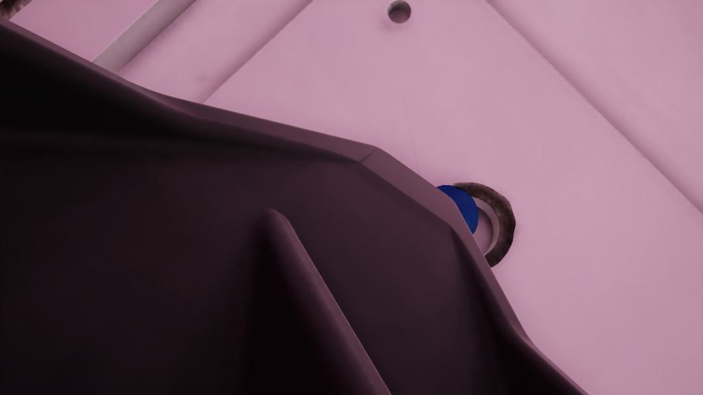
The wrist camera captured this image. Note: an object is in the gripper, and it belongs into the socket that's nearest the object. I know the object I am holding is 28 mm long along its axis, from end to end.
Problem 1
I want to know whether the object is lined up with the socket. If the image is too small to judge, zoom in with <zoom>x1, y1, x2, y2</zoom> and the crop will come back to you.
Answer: <zoom>320, 120, 530, 330</zoom>
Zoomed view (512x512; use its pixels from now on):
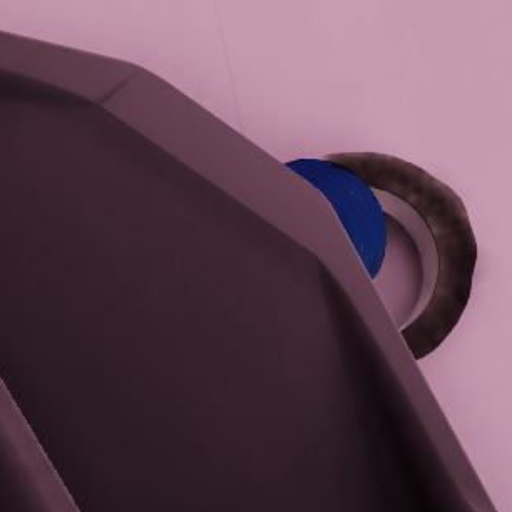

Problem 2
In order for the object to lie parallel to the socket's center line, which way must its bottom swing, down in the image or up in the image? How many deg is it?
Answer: Hard to tell from this view: somewhere between 5° up and 23° down. I'd look again from closer, or from another side.

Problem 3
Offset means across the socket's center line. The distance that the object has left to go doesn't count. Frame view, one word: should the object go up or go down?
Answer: down

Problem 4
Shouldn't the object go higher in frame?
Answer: No
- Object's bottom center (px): x=315, y=231
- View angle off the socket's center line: 6°
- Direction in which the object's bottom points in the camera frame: [0.46, -0.12, 0.88]
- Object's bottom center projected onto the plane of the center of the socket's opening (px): x=312, y=237
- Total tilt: 27°
